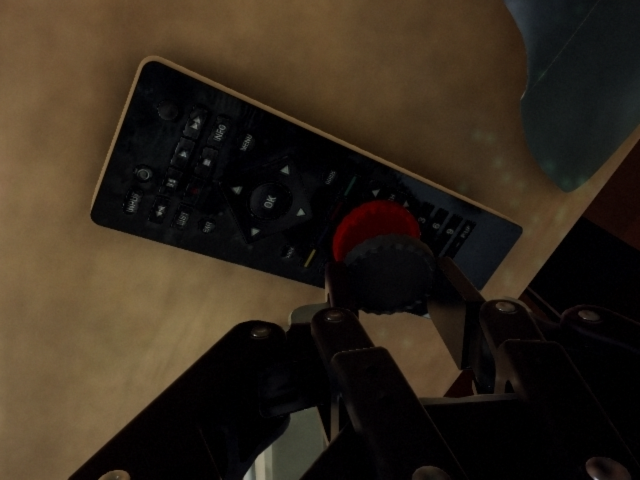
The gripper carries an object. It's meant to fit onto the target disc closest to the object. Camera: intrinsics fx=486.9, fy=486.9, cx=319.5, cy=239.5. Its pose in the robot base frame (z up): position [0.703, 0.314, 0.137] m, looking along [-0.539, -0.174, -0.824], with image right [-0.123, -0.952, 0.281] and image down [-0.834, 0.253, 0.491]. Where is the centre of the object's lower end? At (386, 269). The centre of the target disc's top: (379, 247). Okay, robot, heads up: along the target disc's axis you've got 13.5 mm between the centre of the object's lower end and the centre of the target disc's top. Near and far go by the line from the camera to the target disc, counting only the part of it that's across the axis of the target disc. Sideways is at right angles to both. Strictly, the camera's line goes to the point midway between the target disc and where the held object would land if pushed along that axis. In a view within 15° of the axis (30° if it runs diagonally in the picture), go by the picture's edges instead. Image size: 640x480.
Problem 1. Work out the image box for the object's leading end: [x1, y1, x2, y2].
[339, 232, 434, 302]

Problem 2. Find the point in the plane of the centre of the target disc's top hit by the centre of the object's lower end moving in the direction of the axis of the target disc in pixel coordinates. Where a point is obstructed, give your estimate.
(372, 249)

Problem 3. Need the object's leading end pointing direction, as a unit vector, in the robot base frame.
[0.12, -0.24, -0.96]

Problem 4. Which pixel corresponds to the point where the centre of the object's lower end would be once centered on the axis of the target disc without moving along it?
(394, 266)

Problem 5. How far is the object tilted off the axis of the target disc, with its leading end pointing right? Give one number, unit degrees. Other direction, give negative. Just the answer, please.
16

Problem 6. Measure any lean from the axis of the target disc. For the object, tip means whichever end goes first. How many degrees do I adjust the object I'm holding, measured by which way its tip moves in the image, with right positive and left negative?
-16°

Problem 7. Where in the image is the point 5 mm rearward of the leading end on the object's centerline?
(389, 279)

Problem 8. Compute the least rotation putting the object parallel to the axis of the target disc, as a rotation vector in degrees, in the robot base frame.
[14, 7, 0]

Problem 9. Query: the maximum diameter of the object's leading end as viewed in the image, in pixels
96 px

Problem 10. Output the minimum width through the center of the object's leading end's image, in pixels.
69 px

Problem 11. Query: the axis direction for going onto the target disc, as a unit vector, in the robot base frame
[0.00, 0.00, -1.00]

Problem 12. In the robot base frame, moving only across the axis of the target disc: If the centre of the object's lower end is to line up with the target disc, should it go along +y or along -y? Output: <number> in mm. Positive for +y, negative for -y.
-3

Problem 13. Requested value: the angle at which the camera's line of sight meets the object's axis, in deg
44°
